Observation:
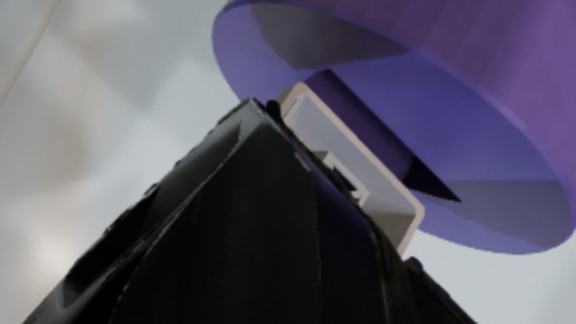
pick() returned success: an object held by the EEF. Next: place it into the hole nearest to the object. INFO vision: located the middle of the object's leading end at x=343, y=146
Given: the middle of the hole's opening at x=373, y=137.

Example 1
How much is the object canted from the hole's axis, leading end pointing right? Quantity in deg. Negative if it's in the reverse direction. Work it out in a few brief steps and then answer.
Leading end at x=343, y=146
10 mm back along its center line: x=300, y=215
If it were straight, that would be at x=300, y=216
The difference has a component of 0.0 px right
At about 8.92 px/mm, that's 0.0 / 8.92 = 0.0 mm
Its back end leans asin(0.0 / 10) = 0° that way
Answer: 0
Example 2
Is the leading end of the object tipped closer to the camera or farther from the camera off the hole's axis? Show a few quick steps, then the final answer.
Leading end at x=343, y=146
10 mm back along its center line: x=300, y=215
If it were straight, that would be at x=300, y=216
The difference has a component of 1.1 px closer to the camera
At about 2.26 px/mm, that's 1.1 / 2.26 = 0.5 mm
Its back end leans asin(0.5 / 10) = 3° that way, so its leading end points farther from the camera
Answer: Farther
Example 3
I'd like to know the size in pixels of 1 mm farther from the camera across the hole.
3.2
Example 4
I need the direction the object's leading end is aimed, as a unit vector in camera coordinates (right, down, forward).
[0.53, -0.70, 0.48]
